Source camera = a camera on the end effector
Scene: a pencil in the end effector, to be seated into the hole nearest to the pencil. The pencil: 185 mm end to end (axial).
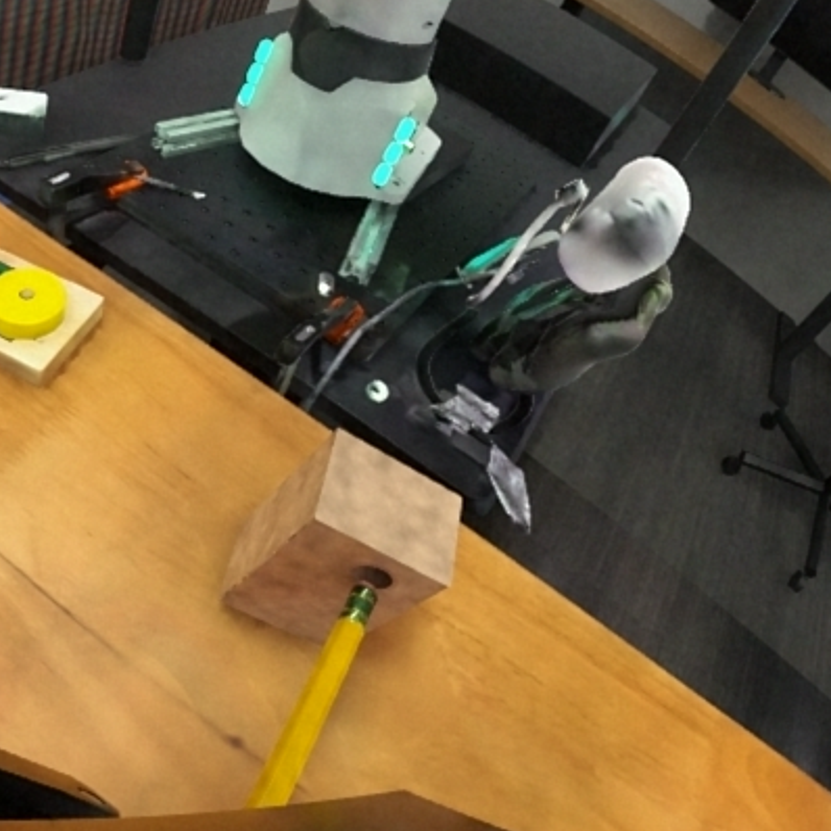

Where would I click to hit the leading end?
[368, 586]
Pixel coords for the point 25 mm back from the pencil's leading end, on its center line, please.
[342, 642]
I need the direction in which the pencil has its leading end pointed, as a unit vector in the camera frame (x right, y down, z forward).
[0.32, -0.55, 0.77]
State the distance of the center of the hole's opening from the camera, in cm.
23.2 cm
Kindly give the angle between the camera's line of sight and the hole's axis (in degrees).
59
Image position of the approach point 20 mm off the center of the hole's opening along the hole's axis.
[360, 634]
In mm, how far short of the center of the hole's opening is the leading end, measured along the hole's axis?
1.1 mm
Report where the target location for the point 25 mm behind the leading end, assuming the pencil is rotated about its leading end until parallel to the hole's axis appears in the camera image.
[354, 657]
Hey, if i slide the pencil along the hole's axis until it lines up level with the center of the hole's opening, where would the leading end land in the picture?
[368, 583]
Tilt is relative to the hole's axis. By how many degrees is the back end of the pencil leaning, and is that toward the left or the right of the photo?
10°, toward the left.
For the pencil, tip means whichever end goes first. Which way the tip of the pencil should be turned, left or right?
It should be turned to the left.
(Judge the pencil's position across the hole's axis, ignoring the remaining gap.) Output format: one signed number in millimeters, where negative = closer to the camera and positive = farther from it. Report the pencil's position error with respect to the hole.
4.0
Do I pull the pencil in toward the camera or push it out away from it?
Pull it in toward the camera, 4.0 mm.
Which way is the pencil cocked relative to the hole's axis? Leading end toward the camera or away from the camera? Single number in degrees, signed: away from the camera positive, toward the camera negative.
15
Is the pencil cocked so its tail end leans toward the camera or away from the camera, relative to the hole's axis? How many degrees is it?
15° toward
